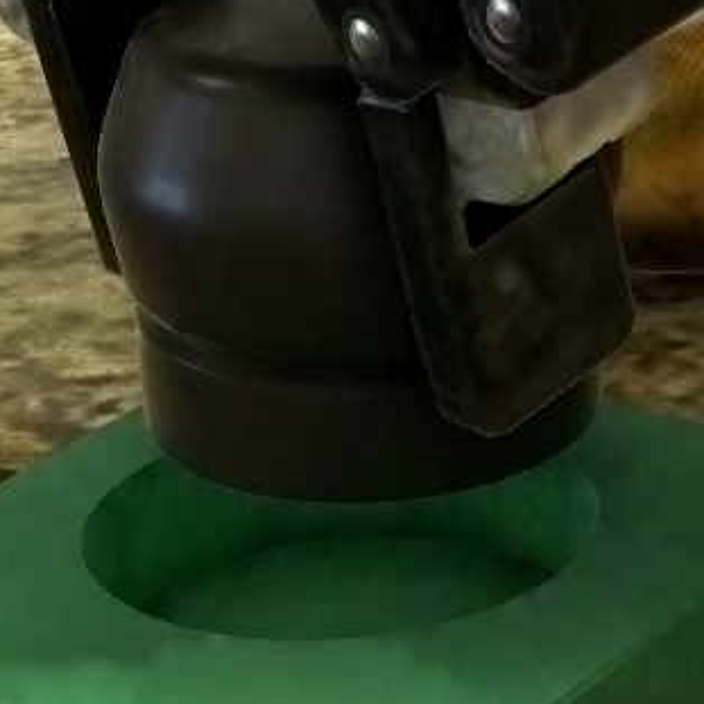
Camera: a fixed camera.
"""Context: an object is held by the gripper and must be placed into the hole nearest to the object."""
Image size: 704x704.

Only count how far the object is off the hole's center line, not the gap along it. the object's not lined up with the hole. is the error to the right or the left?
to the right

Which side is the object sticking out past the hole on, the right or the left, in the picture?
right

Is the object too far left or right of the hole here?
right

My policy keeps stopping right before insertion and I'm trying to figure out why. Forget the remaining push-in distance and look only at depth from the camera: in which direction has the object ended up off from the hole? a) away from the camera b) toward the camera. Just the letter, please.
a

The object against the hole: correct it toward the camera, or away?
toward the camera
